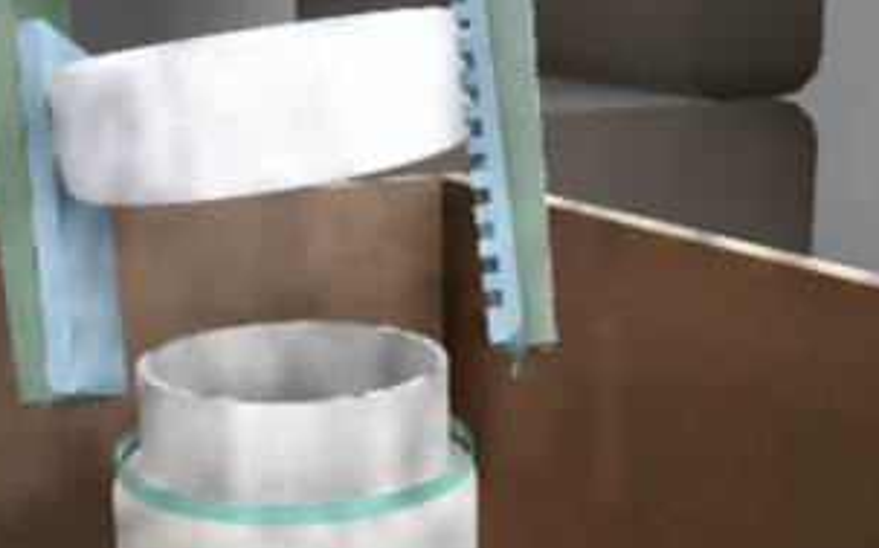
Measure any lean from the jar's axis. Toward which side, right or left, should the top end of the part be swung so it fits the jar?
right
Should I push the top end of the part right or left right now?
Right
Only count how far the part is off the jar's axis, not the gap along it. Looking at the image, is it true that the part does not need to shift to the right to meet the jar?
No
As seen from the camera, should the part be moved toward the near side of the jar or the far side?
far
